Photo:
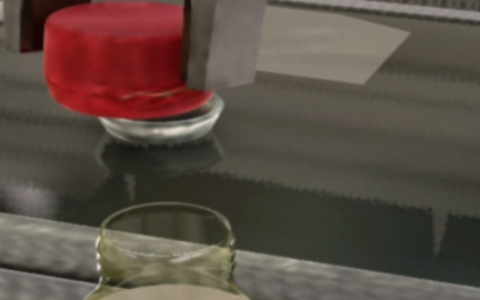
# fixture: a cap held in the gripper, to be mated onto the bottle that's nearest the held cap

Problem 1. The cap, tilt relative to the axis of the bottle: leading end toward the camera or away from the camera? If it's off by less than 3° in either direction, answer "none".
none

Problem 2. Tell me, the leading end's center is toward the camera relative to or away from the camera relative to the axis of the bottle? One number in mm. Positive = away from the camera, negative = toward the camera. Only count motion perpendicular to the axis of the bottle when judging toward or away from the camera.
19

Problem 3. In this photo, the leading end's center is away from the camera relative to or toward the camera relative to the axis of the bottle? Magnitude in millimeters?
Away, 19 mm
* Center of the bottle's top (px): [166, 228]
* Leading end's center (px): [133, 94]
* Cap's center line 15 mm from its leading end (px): [130, 30]
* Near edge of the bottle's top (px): [168, 257]
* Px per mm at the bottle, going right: 4.4
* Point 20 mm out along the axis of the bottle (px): [163, 145]
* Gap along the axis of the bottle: 26 mm
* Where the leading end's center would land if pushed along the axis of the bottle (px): [137, 196]
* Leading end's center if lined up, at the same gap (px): [163, 120]
